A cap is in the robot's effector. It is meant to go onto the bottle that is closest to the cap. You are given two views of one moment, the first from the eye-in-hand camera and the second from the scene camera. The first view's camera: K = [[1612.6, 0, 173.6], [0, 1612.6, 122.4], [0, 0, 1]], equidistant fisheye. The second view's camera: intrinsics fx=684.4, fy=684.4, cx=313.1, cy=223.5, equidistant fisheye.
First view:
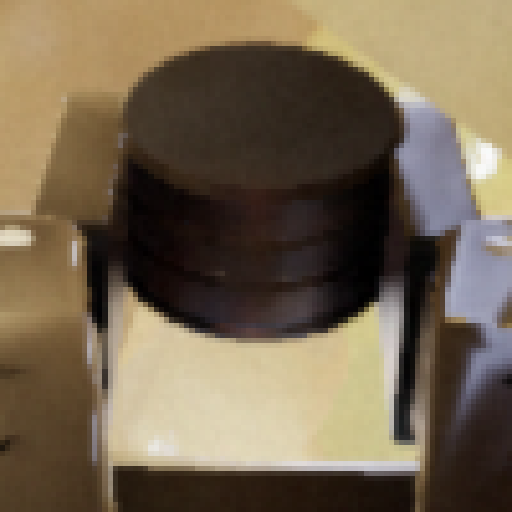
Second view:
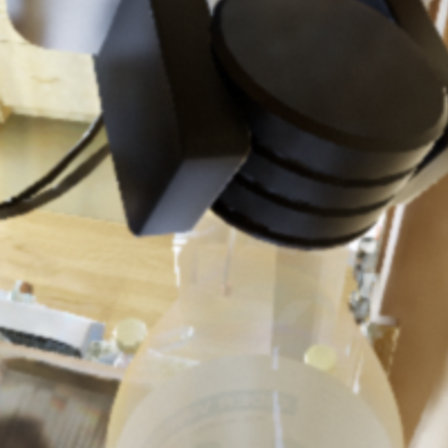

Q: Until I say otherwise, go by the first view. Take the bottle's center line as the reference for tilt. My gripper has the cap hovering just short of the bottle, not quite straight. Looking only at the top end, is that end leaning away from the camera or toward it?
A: Away from the camera.

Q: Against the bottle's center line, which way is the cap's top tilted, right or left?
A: left

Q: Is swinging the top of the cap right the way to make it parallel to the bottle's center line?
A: yes

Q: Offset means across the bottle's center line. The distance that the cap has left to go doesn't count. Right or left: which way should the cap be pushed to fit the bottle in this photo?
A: It should be pushed to the right.

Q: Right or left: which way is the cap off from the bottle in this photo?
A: It's off to the left.
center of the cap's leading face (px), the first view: (256, 254)
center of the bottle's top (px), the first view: (243, 336)
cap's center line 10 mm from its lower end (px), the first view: (259, 177)
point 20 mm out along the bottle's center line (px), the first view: (291, 224)
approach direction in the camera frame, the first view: [-0.22, 0.68, 0.70]
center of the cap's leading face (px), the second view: (281, 157)
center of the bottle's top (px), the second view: (261, 239)
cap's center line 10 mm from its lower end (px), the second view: (310, 102)
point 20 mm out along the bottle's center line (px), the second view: (266, 125)
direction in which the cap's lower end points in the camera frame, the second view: [-0.38, 0.61, 0.70]
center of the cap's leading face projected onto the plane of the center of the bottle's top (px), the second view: (276, 235)
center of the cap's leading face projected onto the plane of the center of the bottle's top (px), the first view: (223, 332)

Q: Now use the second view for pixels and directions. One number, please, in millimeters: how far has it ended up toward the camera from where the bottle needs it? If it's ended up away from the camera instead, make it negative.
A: -1.0 mm
